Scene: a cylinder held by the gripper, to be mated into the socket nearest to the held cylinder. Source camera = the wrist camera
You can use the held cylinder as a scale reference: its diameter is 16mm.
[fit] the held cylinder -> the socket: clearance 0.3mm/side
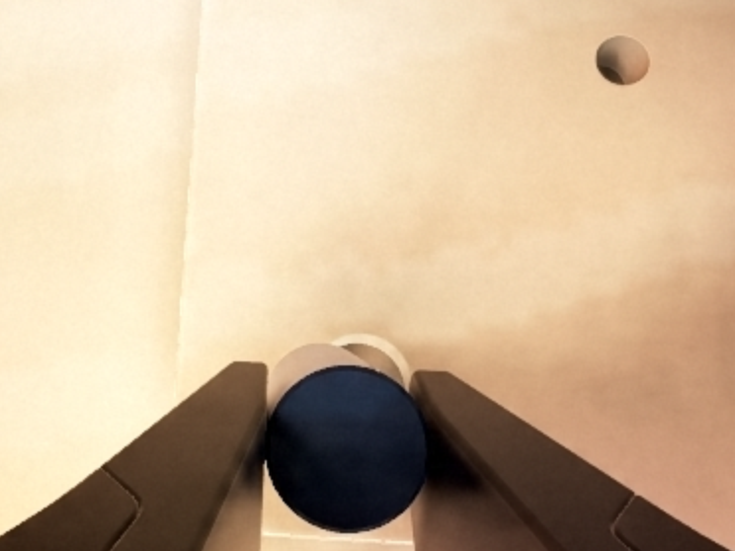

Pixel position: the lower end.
x=320, y=398
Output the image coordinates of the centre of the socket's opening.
x=360, y=385
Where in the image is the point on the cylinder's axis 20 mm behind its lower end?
x=328, y=414
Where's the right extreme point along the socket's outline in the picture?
x=412, y=385
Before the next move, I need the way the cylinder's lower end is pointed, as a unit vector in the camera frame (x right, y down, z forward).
[0.02, 0.09, 1.00]
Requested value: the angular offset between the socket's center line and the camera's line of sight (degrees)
4
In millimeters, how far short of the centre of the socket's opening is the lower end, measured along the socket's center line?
Hard to tell when looking along the axis: about 15 to 33 mm. A look from the side would help.
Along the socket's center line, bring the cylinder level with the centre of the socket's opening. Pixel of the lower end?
x=319, y=403
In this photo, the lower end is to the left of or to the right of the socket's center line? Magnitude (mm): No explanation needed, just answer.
6.8 mm left
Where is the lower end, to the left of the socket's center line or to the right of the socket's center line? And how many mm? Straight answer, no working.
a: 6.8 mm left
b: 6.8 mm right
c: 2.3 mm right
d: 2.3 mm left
a
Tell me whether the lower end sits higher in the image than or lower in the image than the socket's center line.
lower
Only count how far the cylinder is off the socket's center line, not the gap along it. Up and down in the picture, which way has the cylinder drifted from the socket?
Down
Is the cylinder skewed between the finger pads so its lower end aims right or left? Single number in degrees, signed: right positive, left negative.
0
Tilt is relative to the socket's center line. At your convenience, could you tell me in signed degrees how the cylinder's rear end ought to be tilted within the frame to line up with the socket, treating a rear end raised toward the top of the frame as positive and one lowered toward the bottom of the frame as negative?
+8°
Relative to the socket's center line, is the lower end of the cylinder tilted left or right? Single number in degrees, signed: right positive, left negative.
-3
